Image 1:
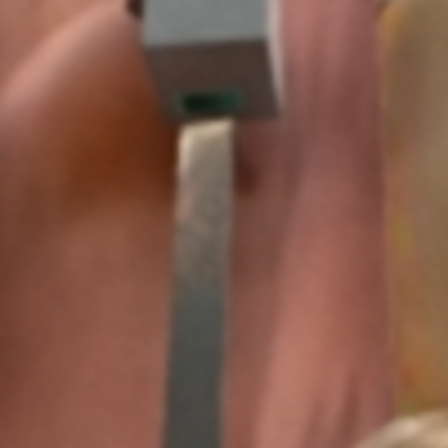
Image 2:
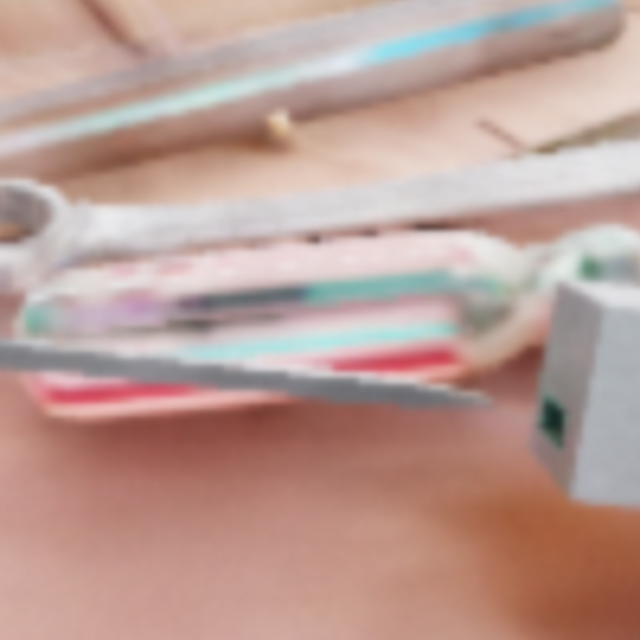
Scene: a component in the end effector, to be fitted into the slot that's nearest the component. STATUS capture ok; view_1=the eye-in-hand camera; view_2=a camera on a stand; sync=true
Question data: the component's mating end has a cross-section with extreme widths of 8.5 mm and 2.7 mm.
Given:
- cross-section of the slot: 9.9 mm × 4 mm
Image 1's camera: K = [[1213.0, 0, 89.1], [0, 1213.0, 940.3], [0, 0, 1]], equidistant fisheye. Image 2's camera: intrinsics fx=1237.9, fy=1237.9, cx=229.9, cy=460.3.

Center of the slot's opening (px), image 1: (209, 102)
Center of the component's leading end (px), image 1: (207, 123)
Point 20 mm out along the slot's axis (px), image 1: (206, 177)
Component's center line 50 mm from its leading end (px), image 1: (197, 347)
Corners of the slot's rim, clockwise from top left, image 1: (179, 96), (236, 92), (239, 108), (183, 112)
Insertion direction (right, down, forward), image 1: [0.08, -0.99, 0.14]
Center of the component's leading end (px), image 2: (487, 400)
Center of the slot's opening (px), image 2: (552, 420)
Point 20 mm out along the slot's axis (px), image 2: (374, 400)
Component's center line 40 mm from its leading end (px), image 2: (129, 365)
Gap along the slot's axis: 8 mm
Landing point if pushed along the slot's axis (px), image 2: (555, 407)
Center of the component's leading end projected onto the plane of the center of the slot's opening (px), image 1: (208, 96)
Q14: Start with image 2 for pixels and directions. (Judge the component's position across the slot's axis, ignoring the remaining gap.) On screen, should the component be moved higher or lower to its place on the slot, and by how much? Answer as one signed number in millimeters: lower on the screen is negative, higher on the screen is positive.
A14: -1 mm
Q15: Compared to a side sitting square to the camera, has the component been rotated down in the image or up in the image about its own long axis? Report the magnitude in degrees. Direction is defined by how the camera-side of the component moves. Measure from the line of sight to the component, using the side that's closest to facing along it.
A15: Unclear from this view: probably between 22° up and 17° down. I'd look again from closer, or from another side.
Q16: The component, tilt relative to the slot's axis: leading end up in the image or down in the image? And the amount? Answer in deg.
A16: Up, 1°
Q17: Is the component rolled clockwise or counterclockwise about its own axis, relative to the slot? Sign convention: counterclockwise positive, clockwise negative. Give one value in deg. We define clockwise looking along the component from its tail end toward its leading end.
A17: +7
